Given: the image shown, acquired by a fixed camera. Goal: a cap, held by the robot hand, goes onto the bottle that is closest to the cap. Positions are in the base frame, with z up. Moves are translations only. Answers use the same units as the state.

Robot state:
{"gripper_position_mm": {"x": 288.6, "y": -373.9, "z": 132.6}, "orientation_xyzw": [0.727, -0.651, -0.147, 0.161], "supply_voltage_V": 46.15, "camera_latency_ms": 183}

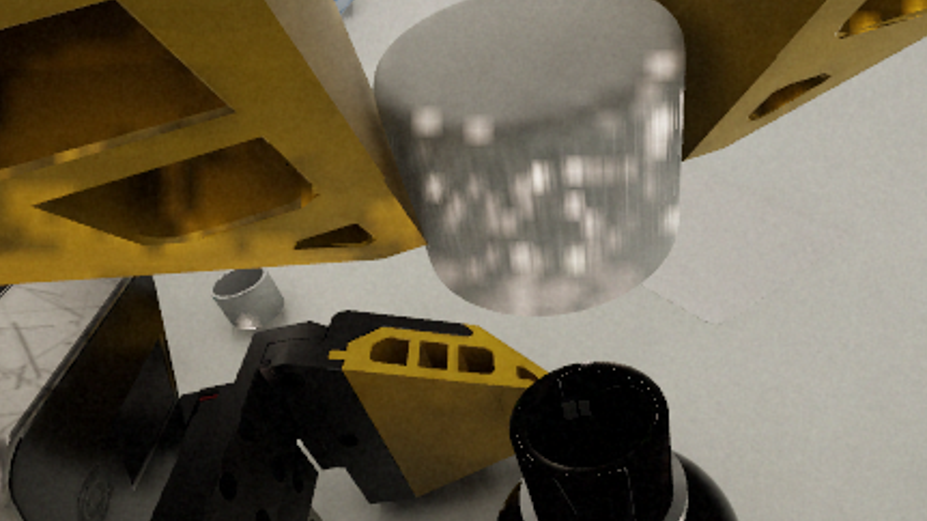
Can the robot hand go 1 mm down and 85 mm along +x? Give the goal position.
{"x": 373.6, "y": -373.9, "z": 131.6}

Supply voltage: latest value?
46.15 V

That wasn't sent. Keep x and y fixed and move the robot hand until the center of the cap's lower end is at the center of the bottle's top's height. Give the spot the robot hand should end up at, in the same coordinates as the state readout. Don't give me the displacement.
{"x": 288.6, "y": -373.9, "z": 101.7}
